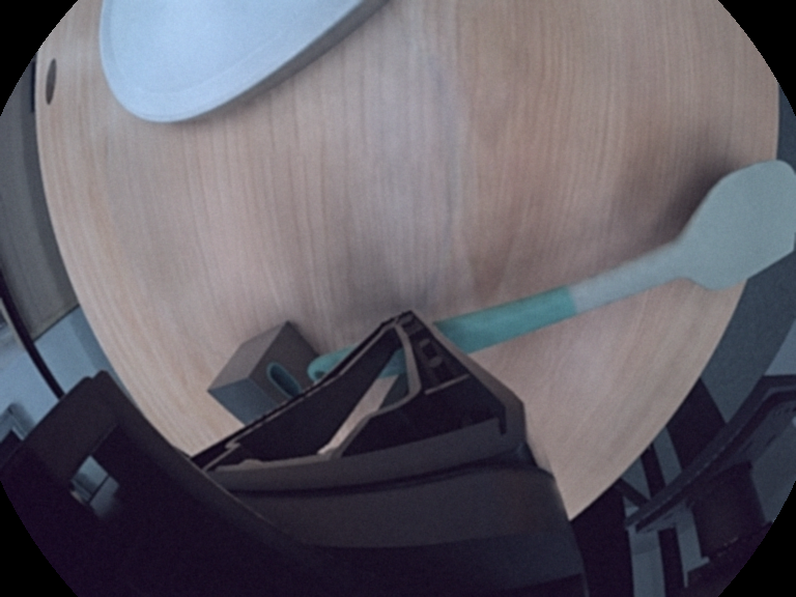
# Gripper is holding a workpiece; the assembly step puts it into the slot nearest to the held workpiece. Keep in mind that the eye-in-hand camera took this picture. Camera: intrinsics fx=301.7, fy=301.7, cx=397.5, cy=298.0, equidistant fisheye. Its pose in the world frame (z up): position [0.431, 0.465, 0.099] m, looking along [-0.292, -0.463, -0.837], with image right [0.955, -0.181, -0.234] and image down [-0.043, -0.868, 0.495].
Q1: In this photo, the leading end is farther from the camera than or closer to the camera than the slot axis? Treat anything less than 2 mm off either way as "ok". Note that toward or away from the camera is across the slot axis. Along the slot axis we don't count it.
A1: farther
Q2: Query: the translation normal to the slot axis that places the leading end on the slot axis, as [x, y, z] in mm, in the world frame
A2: [-1.7, 4.7, 6.9]
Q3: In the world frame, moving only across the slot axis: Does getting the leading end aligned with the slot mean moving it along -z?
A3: no
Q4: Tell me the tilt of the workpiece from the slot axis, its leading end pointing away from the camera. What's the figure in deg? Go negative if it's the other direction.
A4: 1
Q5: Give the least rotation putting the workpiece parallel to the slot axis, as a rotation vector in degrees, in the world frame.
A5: [-1, 2, 1]
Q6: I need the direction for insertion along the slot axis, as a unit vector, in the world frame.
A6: [-0.94, -0.35, 0.00]
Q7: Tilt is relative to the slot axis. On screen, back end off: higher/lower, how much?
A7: Lower, 2°
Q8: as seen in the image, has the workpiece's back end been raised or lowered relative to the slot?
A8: it's been lowered.
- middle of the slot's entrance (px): [284, 381]
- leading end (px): [312, 375]
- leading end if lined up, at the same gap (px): [298, 378]
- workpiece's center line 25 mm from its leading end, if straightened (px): [356, 362]
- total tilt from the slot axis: 2 deg
